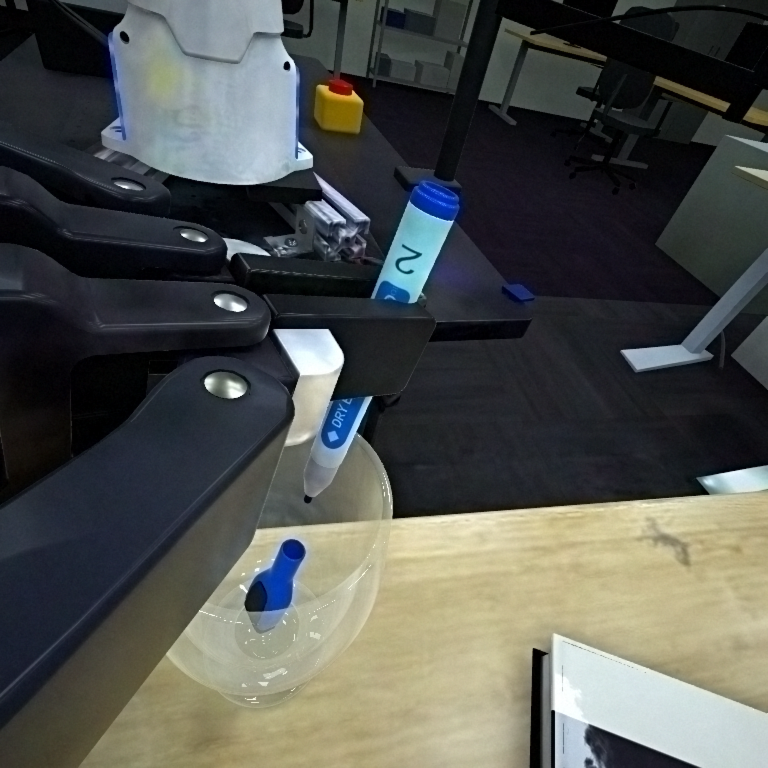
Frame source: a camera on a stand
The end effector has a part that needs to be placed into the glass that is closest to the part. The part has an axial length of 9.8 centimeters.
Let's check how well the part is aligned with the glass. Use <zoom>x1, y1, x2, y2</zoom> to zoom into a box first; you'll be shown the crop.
<zoom>50, 298, 520, 768</zoom>
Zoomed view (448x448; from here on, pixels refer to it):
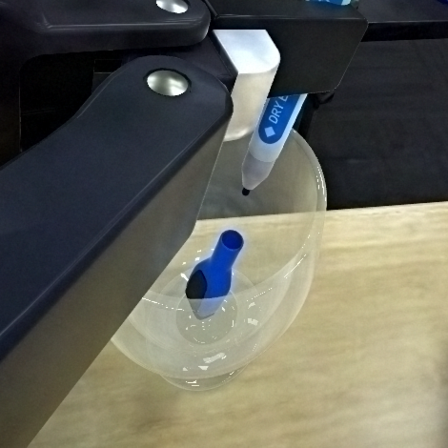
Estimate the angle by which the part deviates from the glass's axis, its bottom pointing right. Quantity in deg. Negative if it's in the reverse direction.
-10
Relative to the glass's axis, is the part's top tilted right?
yes
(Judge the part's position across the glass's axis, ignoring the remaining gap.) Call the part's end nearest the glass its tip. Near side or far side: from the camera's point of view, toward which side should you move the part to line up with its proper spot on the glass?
Far side
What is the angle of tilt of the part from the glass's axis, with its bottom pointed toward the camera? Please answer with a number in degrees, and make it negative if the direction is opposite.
5
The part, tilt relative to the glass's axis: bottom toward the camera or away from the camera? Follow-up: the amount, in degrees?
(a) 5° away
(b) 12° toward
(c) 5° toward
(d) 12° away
c
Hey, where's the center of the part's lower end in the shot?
[244, 194]
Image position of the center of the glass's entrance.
[211, 184]
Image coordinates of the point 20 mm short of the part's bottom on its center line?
[262, 153]
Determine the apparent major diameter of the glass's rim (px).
229
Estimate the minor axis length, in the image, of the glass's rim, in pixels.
191
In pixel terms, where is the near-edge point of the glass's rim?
[198, 299]
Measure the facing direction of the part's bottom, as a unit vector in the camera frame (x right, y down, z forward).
[-0.36, 0.75, 0.56]
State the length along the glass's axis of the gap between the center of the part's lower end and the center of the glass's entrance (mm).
1.7
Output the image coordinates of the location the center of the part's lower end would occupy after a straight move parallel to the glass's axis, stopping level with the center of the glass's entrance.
[244, 196]
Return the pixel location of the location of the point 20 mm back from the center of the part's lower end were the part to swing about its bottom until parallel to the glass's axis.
[249, 157]
